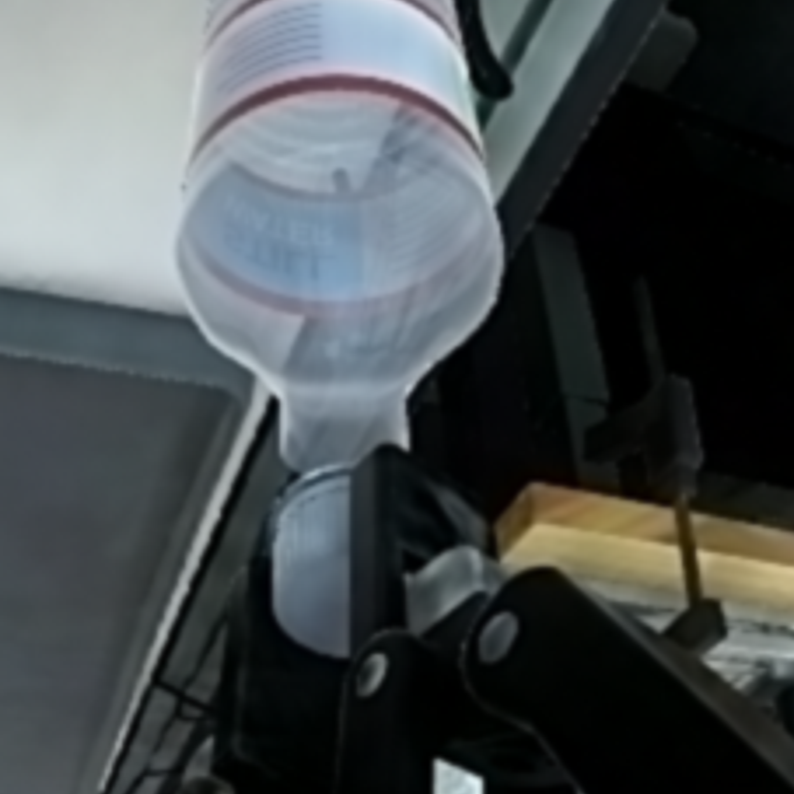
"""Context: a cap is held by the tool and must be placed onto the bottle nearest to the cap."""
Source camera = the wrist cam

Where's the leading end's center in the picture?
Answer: (357, 526)

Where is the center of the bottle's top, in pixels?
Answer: (342, 393)

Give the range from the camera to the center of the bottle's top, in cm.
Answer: 19.0 cm

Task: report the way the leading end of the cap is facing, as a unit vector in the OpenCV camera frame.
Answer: [0.01, -0.71, 0.70]

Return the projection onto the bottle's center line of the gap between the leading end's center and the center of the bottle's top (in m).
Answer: 0.0346

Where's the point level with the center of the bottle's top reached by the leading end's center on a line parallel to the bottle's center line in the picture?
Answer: (351, 353)

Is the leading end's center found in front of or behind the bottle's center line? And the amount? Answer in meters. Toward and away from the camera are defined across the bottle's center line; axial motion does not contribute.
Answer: 0.0111 m in front

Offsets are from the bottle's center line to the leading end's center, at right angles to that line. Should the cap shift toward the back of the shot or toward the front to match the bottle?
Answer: Toward the back

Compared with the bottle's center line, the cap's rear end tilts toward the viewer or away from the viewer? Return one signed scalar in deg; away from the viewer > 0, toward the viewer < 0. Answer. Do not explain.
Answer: -13

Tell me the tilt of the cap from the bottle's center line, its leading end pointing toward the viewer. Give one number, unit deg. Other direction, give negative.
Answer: -13

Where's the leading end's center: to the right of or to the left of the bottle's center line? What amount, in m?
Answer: 0.0017 m right
